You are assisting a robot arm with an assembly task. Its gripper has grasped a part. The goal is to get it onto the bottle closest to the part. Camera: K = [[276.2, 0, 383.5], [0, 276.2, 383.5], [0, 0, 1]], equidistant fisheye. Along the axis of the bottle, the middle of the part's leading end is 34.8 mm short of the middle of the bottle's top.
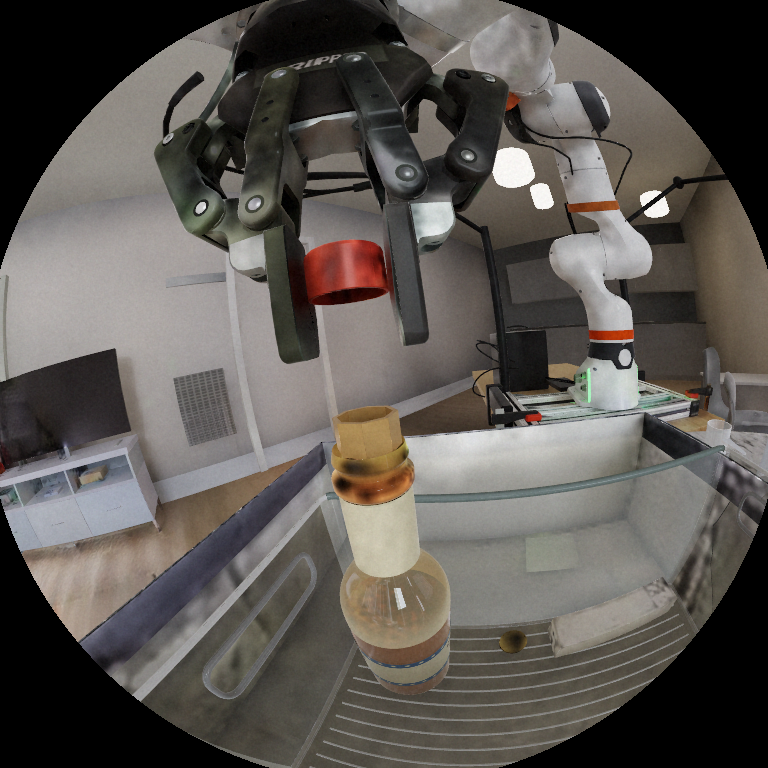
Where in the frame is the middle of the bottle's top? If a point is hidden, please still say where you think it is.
(364, 414)
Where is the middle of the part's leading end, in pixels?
(348, 296)
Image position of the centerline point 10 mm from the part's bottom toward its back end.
(344, 265)
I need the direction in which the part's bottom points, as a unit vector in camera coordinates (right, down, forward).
[0.13, 0.98, 0.15]
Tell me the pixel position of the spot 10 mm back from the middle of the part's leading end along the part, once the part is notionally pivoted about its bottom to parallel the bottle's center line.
(344, 265)
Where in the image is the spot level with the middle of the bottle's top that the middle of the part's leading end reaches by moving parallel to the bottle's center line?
(365, 410)
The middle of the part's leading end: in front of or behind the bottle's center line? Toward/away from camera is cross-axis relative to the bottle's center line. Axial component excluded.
Behind
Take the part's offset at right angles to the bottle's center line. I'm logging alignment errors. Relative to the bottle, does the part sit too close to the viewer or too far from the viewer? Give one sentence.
It sits too far from the viewer.
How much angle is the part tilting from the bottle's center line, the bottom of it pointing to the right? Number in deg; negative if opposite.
0
